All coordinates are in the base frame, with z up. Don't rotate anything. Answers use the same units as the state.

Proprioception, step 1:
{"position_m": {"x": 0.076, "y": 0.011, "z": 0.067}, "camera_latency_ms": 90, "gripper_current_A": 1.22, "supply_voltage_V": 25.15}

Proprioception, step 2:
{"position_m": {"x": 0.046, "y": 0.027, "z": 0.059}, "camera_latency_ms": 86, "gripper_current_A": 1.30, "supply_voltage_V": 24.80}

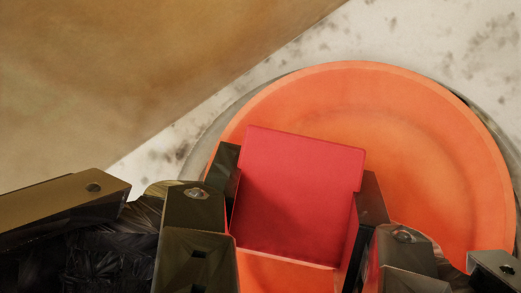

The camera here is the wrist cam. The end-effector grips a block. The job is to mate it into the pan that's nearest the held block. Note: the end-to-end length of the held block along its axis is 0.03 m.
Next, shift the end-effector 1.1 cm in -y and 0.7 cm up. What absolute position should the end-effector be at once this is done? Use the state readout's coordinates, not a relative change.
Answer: {"x": 0.046, "y": 0.016, "z": 0.066}
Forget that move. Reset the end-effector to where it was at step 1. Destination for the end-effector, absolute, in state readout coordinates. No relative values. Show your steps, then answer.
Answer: Now at {"x": 0.046, "y": 0.027, "z": 0.059}
Move by {"x": 0.030, "y": -0.016, "z": 0.008}
x: 0.046 + 0.030 = 0.076
y: 0.027 - 0.016 = 0.011
z: 0.059 + 0.008 = 0.067
Final answer: {"x": 0.076, "y": 0.011, "z": 0.067}
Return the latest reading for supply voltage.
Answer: 24.80 V
